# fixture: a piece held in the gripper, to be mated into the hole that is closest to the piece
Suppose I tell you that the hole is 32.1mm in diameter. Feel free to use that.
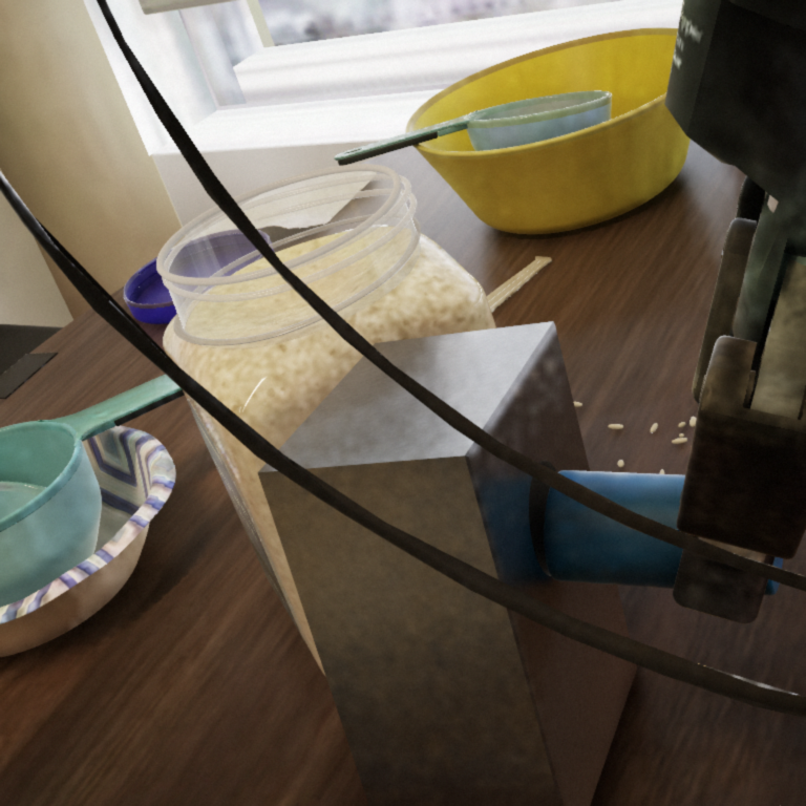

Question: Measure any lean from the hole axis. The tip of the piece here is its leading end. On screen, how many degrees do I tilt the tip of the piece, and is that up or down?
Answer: 6.5°, down
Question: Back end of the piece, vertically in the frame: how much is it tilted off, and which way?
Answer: 6.5°, down
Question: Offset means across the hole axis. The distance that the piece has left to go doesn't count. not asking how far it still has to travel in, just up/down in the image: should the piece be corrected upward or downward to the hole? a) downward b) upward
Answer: b
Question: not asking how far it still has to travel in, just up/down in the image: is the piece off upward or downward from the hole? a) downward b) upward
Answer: a
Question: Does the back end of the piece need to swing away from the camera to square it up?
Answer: No
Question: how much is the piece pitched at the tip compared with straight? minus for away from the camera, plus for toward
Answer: +3.6°
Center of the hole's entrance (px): (548, 518)
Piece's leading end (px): (557, 525)
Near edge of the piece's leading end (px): (542, 526)
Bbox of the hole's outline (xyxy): [528, 460, 567, 575]
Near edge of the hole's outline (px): (528, 519)
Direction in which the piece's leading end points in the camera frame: [-0.93, -0.03, 0.37]
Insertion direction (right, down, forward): [-0.90, 0.09, 0.42]
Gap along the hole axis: 2 mm
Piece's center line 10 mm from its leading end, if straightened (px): (592, 523)
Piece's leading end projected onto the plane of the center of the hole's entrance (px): (549, 525)
